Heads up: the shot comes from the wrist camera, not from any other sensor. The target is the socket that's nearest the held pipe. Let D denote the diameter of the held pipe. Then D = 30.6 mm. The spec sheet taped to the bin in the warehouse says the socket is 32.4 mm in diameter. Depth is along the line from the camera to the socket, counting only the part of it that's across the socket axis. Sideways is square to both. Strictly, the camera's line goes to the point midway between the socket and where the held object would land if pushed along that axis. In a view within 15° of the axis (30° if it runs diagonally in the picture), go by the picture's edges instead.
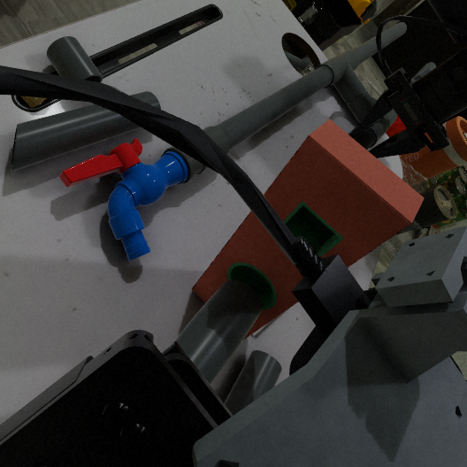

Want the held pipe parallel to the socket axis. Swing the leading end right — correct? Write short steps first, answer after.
Leading end at (241, 298)
50 mm back along its center line: (197, 356)
If it were straight, that would be at (191, 356)
The difference has a component of 4.6 px right
At about 1.87 px/mm, that's 4.6 / 1.87 = 2.5 mm
Its tail end leans asin(2.5 / 50) = 3° that way, so its leading end points left
Final answer: yes
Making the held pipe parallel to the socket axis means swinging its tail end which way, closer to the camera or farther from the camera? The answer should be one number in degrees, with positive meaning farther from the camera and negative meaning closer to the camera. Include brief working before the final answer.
Leading end at (241, 298)
50 mm back along its center line: (197, 356)
If it were straight, that would be at (191, 356)
The difference has a component of 3.7 px closer to the camera
At about 0.73 px/mm, that's 3.7 / 0.73 = 5.1 mm
Its tail end leans asin(5.1 / 50) = 6° that way, so its leading end points farther from the camera
Final answer: 6
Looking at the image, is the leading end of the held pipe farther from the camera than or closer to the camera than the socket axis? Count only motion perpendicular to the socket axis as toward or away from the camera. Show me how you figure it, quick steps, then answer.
Leading end at (241, 298), socket at (251, 286)
Gap along the axis ≈ 8.3 mm
Pushed straight in, it lands at (248, 291)
Its miss has a component of 5.3 px farther from the camera
Scale that way ≈ 0.9 px/mm
Offset = 5.3 / 0.9 = 5.9 mm
Final answer: farther
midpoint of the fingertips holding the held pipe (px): (158, 397)
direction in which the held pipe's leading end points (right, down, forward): [0.52, -0.46, 0.72]
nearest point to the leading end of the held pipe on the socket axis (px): (243, 294)
